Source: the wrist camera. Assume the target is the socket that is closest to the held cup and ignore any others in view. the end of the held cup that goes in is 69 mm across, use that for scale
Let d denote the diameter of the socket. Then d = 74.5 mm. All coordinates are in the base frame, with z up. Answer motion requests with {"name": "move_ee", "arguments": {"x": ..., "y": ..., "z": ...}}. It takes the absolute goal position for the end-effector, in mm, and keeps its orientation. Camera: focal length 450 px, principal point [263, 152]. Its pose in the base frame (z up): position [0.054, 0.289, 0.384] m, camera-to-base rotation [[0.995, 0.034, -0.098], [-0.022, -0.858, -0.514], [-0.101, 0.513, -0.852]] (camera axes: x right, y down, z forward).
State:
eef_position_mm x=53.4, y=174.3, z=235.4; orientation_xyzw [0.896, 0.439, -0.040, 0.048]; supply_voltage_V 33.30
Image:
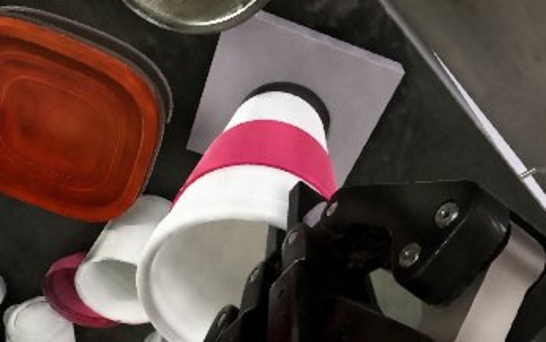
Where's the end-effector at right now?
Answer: x=53.4, y=174.3, z=235.4
